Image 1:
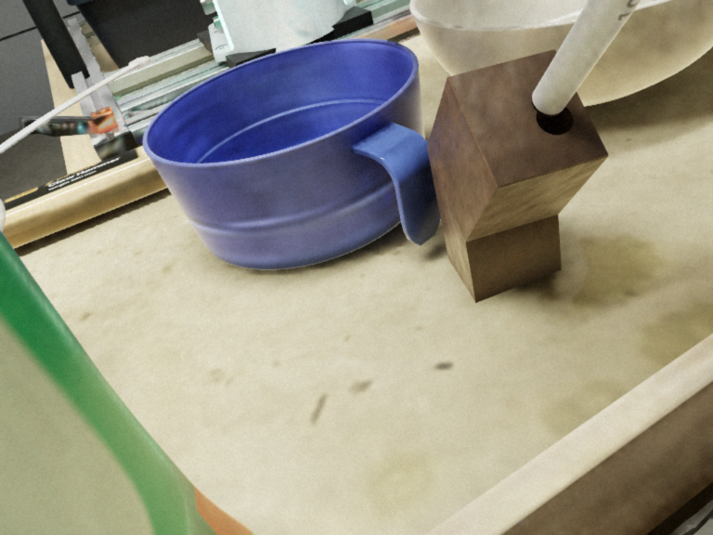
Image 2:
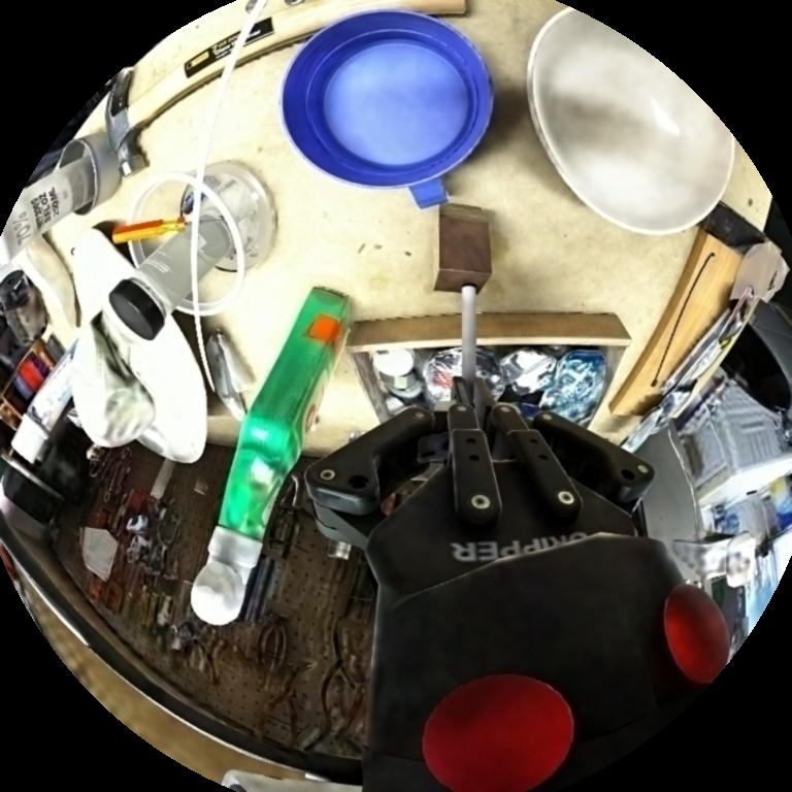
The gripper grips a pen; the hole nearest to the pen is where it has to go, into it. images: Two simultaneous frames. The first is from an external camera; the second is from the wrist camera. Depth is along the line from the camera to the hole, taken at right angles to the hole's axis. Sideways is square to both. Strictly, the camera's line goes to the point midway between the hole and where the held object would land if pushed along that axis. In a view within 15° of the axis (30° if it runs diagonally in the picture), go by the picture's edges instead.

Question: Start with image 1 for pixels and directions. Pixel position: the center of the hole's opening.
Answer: (554, 118)
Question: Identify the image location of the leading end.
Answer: (546, 102)
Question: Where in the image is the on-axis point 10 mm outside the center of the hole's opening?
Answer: (570, 94)
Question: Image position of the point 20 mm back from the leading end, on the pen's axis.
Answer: (581, 49)
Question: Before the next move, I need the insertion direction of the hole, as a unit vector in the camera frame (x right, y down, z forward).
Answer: [-0.04, 0.32, 0.95]
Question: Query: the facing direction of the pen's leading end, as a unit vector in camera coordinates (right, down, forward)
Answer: [-0.06, 0.29, 0.95]
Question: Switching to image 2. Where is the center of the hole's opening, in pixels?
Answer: (469, 285)
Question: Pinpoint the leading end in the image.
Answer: (468, 286)
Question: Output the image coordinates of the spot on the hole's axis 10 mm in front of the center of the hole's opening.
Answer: (469, 301)
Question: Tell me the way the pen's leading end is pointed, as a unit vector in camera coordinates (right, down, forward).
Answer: [0.03, -1.00, -0.02]
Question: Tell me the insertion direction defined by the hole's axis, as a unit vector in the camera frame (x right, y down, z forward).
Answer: [0.05, -1.00, 0.02]
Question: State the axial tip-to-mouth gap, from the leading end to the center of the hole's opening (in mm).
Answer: 2.1
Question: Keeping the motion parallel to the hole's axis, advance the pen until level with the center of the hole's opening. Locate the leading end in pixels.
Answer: (468, 283)
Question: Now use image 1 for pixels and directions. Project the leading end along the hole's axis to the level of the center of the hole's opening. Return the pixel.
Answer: (544, 107)
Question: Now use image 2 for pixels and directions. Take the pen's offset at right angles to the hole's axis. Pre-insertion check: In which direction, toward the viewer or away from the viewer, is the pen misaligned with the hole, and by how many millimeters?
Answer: Toward the viewer, 3.7 mm
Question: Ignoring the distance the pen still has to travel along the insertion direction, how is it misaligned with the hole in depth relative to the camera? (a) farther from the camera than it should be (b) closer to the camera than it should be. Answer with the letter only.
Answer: b
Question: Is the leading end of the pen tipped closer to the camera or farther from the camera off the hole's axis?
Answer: closer
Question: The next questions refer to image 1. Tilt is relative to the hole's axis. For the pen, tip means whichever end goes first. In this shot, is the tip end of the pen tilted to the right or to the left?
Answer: It's tilted to the left.
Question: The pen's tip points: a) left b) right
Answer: a
